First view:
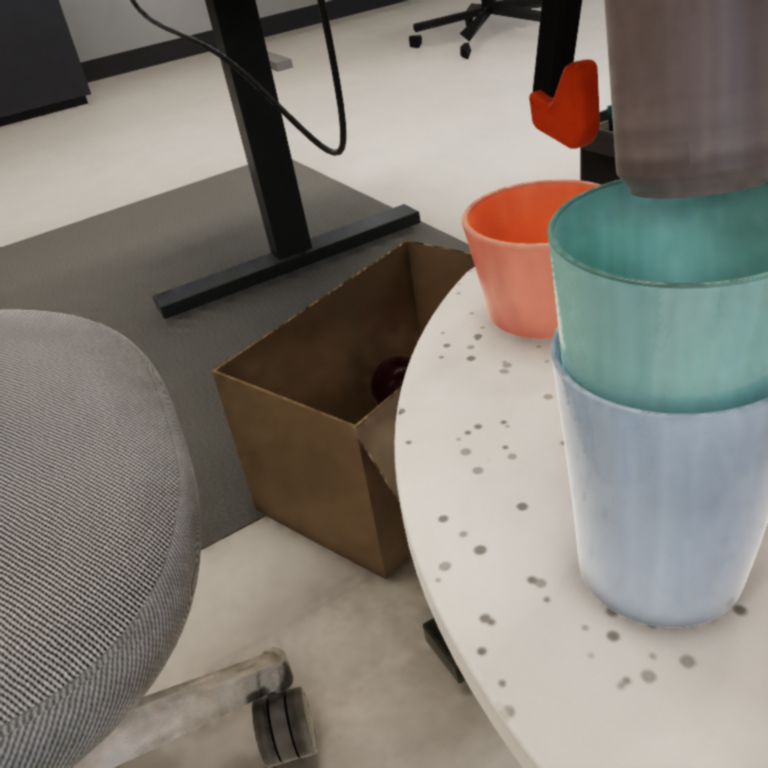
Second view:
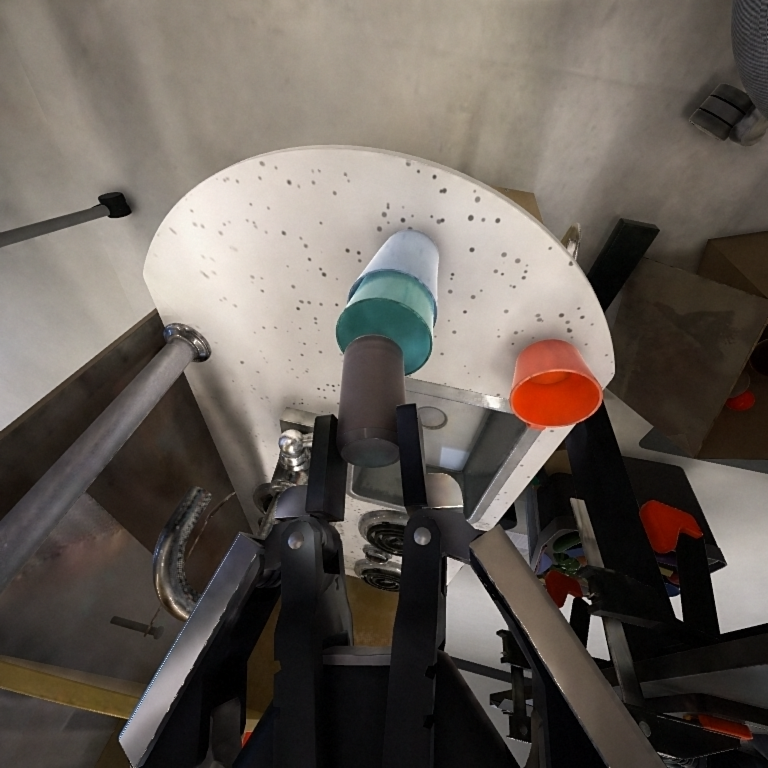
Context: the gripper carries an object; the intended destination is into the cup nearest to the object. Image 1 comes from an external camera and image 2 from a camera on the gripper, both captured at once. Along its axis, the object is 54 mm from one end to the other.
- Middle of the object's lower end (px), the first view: [700, 183]
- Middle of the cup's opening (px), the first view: [681, 222]
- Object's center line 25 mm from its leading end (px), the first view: [695, 28]
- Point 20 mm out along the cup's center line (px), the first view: [689, 111]
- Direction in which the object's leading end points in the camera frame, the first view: [0.18, 0.92, 0.36]
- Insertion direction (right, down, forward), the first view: [0.15, 0.82, 0.56]
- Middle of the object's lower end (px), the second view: [373, 351]
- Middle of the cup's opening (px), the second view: [383, 341]
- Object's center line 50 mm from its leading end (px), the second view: [371, 445]
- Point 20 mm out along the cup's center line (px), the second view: [373, 368]
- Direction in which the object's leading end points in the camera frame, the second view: [0.00, -0.78, 0.63]
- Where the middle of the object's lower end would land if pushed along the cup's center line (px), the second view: [377, 341]
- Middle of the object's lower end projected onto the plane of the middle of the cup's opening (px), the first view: [697, 225]
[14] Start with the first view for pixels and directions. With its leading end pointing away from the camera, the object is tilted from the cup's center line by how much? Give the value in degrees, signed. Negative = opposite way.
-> -12
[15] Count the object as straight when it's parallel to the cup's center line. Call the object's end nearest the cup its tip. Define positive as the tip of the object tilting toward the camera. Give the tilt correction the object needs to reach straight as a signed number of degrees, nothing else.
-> -12
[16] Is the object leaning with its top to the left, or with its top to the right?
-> Top to the left
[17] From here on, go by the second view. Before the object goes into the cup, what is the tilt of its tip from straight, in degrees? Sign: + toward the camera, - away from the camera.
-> +3°
